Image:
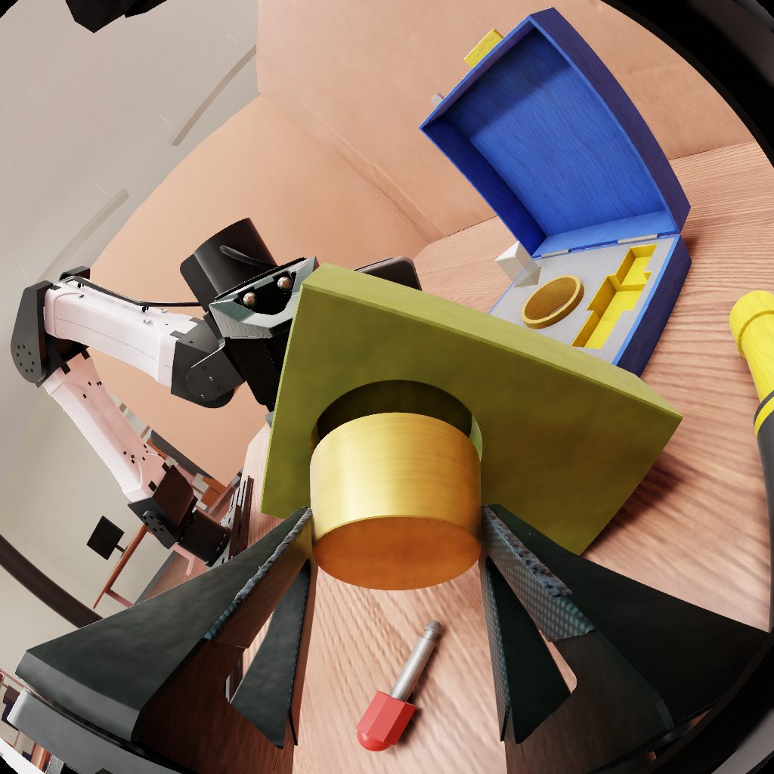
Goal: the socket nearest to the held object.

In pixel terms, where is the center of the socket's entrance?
[396, 458]
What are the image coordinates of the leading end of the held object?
[395, 475]
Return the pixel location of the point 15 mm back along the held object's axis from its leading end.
[396, 517]
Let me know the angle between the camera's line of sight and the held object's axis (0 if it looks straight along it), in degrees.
50
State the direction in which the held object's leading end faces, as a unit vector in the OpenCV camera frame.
[0.00, -0.60, 0.80]
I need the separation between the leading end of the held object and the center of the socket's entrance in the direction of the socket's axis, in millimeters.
9
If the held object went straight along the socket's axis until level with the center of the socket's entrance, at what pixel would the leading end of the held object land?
[394, 458]
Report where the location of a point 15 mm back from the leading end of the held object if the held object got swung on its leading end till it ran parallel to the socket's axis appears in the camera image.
[396, 512]
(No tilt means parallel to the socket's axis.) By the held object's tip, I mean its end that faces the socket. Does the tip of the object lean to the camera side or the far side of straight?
It leans to the camera side, by 9°.
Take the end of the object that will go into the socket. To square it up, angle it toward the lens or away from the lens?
Away from the lens
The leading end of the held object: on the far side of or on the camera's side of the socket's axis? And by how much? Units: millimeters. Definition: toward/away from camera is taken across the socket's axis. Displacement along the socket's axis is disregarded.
0 mm
